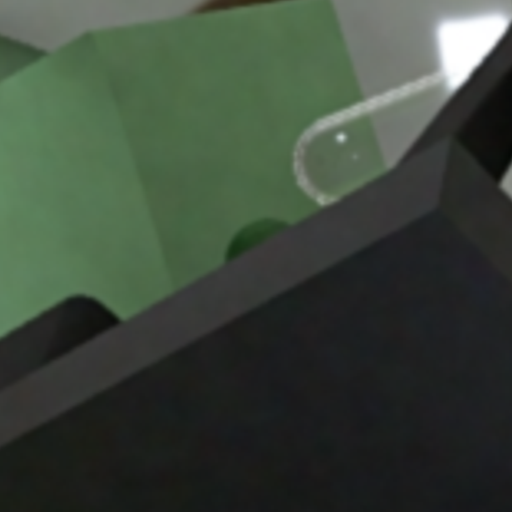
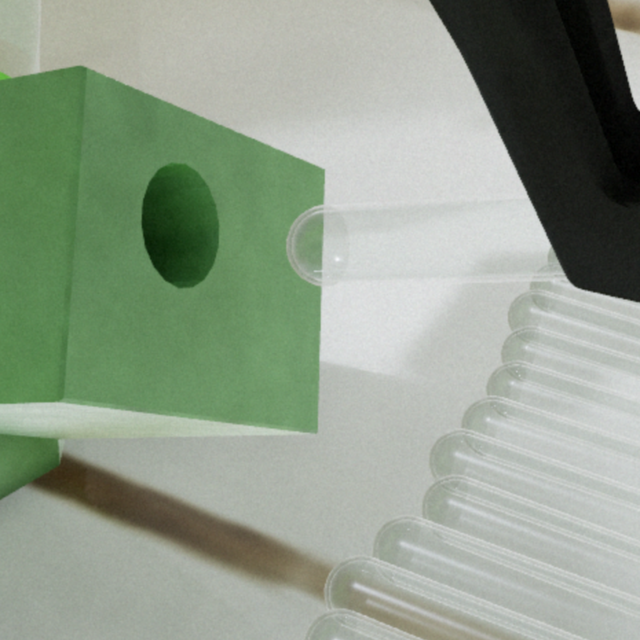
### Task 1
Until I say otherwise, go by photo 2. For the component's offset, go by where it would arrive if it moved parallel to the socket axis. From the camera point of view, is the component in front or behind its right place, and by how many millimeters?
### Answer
Behind, 11.1 mm
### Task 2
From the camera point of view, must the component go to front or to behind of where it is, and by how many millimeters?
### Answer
To front, 11.1 mm
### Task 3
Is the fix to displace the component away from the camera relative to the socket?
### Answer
No
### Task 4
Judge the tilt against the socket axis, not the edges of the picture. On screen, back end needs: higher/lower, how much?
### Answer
Higher, 2°
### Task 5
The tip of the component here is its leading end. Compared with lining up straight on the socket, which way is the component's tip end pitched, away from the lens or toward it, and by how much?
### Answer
Away from the lens, 2°
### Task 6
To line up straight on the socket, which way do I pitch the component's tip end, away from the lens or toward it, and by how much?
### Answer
Toward the lens, 2°
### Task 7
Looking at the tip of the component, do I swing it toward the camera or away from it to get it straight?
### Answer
Toward
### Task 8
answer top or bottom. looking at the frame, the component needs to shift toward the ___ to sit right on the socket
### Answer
top
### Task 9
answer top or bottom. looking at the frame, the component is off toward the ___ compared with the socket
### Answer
bottom
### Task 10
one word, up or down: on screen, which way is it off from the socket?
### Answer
down
